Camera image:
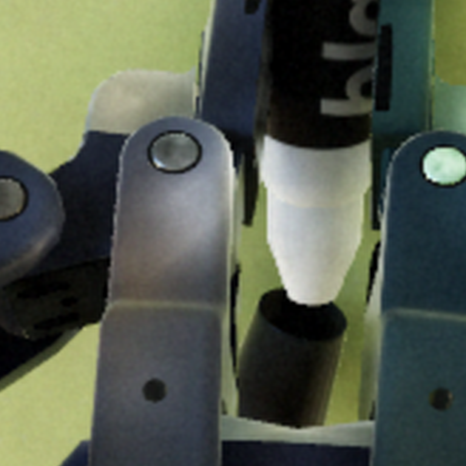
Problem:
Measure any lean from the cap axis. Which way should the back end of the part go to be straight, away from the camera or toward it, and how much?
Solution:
Away from the camera, 3 degrees.

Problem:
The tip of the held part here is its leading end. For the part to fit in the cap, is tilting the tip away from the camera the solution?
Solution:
No

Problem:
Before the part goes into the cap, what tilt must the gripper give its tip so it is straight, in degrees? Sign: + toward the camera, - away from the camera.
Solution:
+3°

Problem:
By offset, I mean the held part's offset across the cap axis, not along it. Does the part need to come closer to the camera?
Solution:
No.

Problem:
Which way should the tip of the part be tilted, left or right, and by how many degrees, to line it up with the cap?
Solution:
Left, 13 degrees

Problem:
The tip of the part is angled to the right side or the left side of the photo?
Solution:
It is angled to the right side.

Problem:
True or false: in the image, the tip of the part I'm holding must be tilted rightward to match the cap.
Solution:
False
